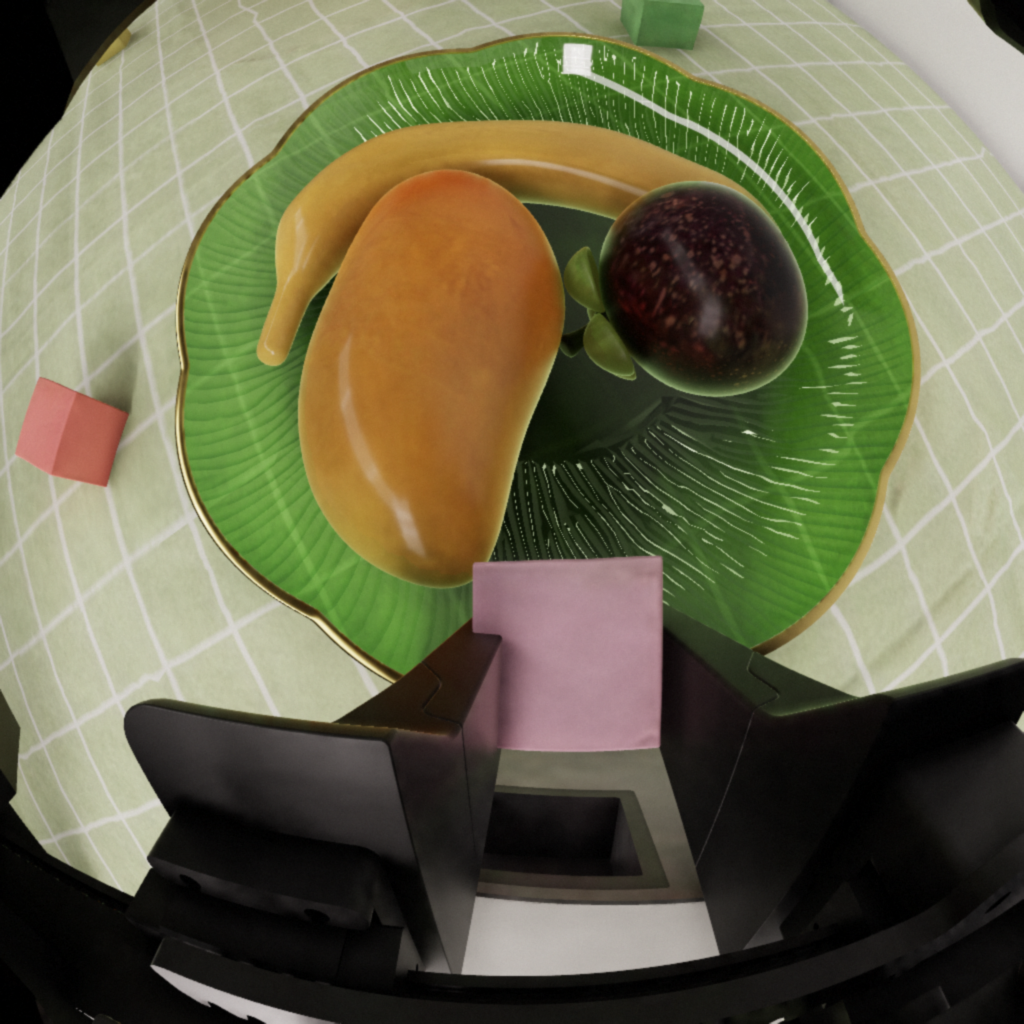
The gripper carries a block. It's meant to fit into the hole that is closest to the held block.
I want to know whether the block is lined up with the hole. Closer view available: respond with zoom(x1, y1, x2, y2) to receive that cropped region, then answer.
zoom(290, 360, 840, 910)
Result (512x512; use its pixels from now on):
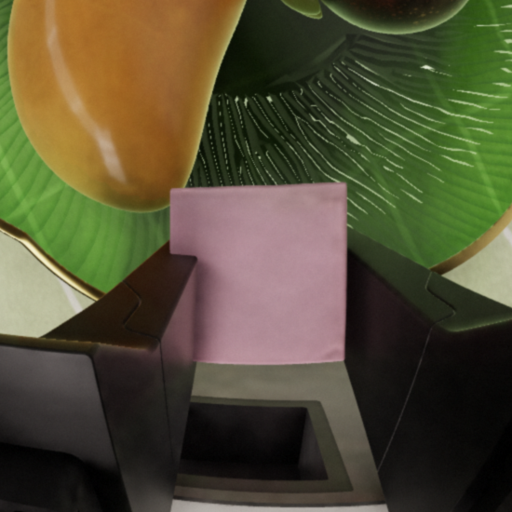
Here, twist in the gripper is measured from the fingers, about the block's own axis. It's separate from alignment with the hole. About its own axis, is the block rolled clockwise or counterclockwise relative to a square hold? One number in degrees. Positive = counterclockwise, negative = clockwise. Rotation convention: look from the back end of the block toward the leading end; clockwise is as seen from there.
-12
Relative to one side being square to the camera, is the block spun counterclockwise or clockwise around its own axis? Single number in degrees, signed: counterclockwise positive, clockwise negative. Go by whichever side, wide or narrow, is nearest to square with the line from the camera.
-6
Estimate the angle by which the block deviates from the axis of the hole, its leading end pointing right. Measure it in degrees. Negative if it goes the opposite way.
6
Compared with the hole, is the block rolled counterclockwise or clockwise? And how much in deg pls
Clockwise, 9°
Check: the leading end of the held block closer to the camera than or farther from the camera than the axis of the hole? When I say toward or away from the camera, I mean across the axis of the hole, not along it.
Farther
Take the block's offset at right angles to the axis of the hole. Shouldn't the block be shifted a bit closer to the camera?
Yes
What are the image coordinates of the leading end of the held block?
(265, 341)
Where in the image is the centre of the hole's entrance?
(242, 436)
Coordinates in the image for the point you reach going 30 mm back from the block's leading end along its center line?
(264, 207)
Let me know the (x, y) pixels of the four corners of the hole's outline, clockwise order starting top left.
(176, 398), (307, 407), (329, 480), (153, 470)
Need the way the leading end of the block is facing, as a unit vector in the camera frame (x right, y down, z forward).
[0.02, 0.99, -0.15]
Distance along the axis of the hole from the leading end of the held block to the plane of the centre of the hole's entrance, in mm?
23.7 mm
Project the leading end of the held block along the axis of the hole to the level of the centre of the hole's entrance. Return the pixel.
(255, 432)
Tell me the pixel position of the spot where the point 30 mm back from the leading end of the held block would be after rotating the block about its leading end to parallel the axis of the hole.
(277, 207)
